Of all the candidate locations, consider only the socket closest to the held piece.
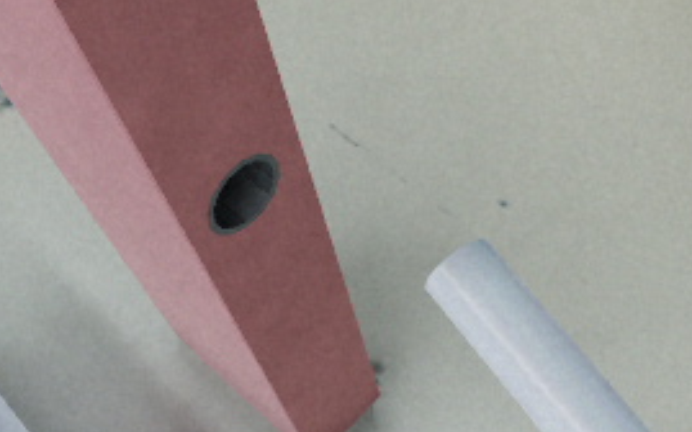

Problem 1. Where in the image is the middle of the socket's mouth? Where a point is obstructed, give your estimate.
[244, 195]

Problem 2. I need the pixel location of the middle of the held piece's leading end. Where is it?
[454, 262]

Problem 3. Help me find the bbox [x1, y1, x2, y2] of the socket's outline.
[214, 160, 273, 228]

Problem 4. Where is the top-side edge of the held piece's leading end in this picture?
[484, 237]

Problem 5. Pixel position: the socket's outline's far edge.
[261, 206]

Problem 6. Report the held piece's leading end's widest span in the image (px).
77

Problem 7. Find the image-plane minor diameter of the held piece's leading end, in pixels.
18

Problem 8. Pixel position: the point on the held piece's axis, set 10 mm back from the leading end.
[519, 340]

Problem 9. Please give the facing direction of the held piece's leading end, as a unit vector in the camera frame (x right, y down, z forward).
[-0.58, -0.75, 0.32]

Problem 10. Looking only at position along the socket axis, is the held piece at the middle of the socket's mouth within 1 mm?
No

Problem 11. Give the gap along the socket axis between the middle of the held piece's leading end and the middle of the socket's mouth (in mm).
25

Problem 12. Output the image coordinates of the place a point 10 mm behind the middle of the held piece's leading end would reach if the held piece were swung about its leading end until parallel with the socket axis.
[534, 321]

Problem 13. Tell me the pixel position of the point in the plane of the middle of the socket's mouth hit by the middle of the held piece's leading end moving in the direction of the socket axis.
[283, 137]

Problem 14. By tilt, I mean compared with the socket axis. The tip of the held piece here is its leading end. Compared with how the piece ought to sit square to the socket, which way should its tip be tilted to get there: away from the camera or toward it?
Away from the camera

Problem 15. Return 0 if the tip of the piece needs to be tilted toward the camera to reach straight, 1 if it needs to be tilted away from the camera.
1
